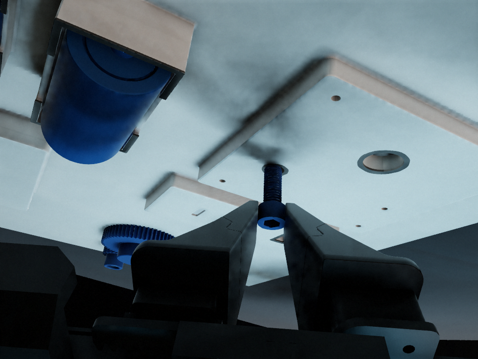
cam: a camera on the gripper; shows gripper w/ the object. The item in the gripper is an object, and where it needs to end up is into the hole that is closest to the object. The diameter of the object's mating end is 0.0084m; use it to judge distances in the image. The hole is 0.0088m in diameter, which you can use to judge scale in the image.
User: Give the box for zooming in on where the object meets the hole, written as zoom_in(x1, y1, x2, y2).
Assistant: zoom_in(230, 150, 330, 250)
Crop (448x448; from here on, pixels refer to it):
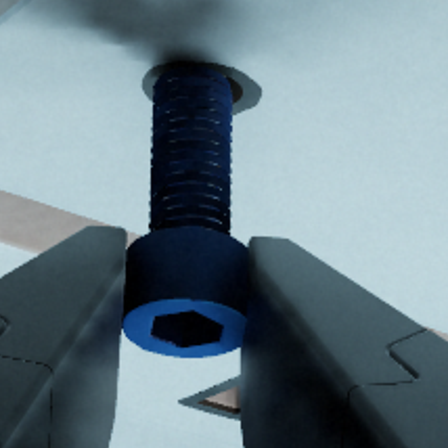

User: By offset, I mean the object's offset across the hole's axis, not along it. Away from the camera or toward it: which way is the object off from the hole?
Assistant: toward

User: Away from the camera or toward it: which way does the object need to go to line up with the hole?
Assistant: away

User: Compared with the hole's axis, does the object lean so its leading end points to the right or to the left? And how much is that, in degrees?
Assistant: 3° left

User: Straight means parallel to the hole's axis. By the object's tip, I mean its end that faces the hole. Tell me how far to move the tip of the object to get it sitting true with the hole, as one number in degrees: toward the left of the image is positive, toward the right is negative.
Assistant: -3°

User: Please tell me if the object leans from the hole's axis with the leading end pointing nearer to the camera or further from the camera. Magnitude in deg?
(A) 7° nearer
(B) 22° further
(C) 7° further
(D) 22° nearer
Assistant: C

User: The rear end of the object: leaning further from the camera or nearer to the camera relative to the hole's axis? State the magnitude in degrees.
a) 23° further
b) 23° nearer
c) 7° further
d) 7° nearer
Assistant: d
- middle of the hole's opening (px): (201,89)
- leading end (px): (193,88)
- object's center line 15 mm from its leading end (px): (189,213)
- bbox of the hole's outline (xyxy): [159, 70, 242, 108]
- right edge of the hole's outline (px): (243,93)
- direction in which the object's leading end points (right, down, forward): [0.06, -0.84, 0.53]
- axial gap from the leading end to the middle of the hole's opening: 2 mm
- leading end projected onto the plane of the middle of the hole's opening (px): (194,72)
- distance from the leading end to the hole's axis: 4 mm
